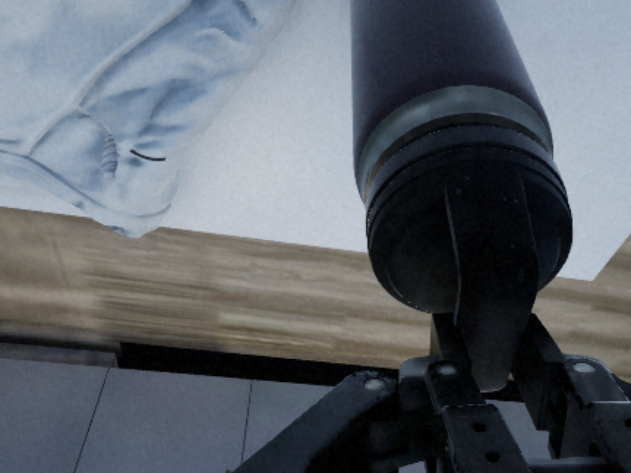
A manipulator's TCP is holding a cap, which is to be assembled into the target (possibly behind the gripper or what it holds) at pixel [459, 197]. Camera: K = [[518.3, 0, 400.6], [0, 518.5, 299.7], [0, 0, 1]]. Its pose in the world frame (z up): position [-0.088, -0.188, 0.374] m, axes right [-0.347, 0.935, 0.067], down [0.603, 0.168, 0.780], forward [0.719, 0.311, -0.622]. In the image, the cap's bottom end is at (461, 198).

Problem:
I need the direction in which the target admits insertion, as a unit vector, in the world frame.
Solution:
[0.00, 0.00, -1.00]
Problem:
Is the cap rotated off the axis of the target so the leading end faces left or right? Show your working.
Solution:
Leading end at (461, 198)
50 mm back along its center line: (476, 292)
If it were straight, that would be at (481, 293)
The difference has a component of 4.1 px left
At about 2.92 px/mm, that's 4.1 / 2.92 = 1.4 mm
Its rear end leans asin(1.4 / 50) = 2° that way, so its leading end points right
Answer: right
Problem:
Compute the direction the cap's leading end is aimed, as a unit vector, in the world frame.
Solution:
[0.00, 0.03, -1.00]
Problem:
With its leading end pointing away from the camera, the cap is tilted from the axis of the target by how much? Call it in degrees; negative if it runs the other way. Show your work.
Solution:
Leading end at (461, 198)
50 mm back along its center line: (476, 292)
If it were straight, that would be at (481, 293)
The difference has a component of 1.2 px toward the camera
At about 1.78 px/mm, that's 1.2 / 1.78 = 0.7 mm
Its rear end leans asin(0.7 / 50) = 1° that way, so its leading end points away from the camera
Answer: +1
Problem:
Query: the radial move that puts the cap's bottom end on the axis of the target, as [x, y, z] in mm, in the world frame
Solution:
[1.2, 0.0, 0.0]
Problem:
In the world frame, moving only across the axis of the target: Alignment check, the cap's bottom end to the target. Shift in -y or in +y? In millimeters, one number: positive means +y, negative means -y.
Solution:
0.0
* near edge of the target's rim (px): (443, 124)
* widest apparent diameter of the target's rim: 174 px
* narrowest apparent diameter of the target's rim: 131 px
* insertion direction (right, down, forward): [-0.07, -0.78, 0.62]
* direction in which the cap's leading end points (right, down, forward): [-0.04, -0.78, 0.63]
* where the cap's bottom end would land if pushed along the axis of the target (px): (460, 195)
